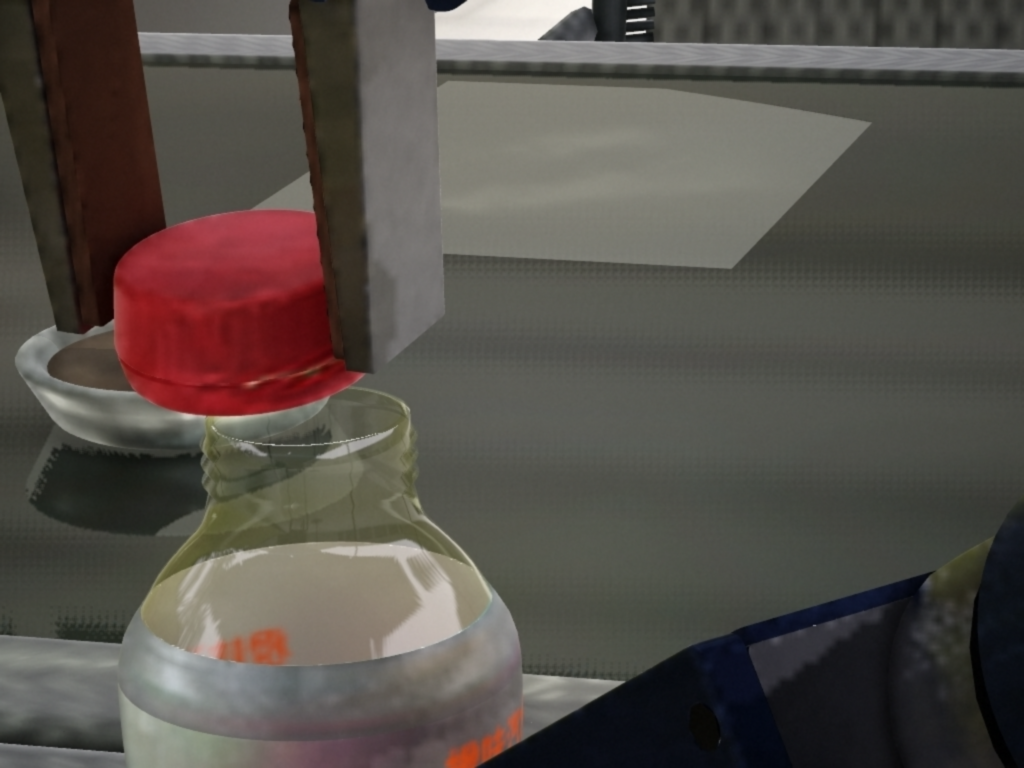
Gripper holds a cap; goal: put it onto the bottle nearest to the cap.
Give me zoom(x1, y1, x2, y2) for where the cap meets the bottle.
zoom(0, 140, 590, 730)
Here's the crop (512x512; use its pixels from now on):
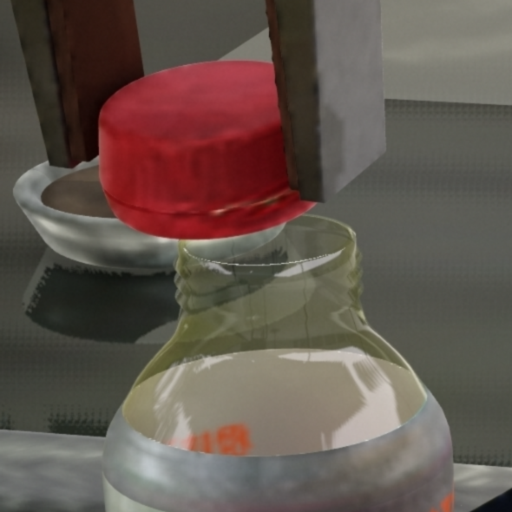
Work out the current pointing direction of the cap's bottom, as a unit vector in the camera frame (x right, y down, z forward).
[0.09, 0.91, 0.41]
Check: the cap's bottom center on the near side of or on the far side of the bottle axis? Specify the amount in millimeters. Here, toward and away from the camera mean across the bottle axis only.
Far side, 8.5 mm
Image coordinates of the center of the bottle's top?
(266, 238)
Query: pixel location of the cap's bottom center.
(221, 196)
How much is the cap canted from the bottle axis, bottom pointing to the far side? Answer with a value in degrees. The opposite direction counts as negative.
+7
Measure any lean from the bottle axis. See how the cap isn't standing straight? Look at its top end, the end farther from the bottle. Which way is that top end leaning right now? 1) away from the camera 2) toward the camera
2
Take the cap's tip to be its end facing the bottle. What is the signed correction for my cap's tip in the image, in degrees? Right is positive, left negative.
-4°
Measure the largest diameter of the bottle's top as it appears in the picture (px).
179 px
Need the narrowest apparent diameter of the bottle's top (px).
53 px
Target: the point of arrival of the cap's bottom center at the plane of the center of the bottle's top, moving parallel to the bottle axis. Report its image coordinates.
(222, 226)
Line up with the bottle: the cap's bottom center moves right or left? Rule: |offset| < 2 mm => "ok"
Right
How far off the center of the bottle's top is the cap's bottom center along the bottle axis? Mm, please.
5.2 mm
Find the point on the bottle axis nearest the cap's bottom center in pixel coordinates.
(265, 208)
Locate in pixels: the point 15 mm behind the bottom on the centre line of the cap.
(210, 114)
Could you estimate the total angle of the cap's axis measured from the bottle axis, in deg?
8°
